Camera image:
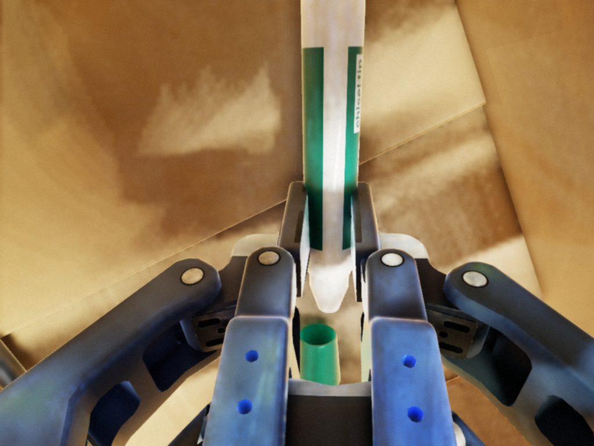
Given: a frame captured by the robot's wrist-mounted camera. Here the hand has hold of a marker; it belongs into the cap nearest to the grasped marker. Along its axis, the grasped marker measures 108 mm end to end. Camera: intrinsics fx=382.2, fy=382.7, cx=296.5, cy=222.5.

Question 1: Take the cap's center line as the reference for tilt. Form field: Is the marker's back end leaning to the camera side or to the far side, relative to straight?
The back end leans 3.8° to the camera side.
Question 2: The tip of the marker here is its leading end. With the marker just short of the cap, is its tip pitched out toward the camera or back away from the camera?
Back away from the camera
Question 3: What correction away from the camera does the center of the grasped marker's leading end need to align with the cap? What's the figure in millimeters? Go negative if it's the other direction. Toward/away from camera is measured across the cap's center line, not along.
7.9
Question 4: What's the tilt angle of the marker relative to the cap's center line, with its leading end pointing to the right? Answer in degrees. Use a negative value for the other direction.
-1.1
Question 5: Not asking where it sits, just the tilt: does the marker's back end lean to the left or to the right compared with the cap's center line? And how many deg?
Right, 1.1°
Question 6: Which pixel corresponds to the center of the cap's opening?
(317, 334)
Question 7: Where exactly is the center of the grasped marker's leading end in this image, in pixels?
(328, 306)
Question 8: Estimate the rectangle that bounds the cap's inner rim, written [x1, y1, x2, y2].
[299, 324, 335, 345]
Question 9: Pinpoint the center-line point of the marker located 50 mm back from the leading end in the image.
(330, 180)
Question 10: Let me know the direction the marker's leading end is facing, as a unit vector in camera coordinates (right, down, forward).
[0.02, 0.92, 0.39]
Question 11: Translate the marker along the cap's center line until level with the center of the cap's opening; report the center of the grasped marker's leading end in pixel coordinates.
(329, 346)
